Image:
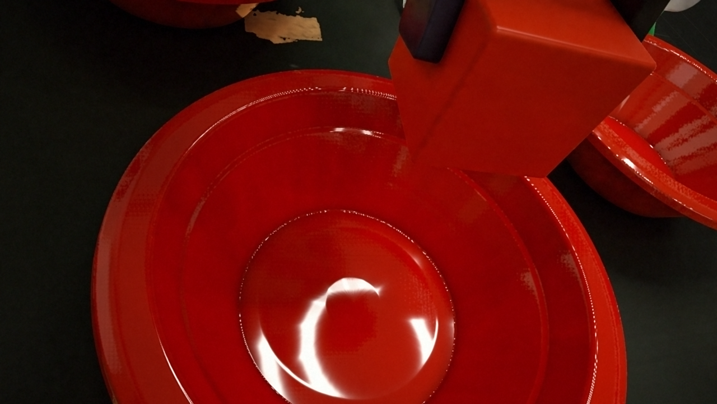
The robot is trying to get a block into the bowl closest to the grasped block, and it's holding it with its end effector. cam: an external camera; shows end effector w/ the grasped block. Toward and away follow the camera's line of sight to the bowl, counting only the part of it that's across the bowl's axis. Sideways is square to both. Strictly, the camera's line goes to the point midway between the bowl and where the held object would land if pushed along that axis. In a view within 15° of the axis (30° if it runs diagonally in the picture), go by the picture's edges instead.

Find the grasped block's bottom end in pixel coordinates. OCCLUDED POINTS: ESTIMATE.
(462, 119)
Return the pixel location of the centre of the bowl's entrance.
(395, 245)
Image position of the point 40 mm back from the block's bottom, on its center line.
(535, 10)
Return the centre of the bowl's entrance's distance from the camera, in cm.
15.1 cm
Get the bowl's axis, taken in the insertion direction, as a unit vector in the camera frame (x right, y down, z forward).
[-0.30, 0.56, 0.77]
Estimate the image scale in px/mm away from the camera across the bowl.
2.4
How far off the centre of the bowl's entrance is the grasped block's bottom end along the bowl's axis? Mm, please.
31 mm
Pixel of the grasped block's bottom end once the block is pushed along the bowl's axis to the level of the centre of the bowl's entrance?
(424, 176)
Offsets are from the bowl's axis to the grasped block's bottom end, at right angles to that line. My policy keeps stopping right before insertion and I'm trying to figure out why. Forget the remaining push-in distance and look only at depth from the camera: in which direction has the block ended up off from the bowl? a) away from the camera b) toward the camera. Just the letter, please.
a
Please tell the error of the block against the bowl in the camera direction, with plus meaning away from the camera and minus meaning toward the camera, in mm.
+35 mm
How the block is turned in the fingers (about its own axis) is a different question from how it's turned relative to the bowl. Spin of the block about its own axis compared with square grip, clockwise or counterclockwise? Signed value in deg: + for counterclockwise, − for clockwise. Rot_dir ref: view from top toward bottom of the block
+3.0
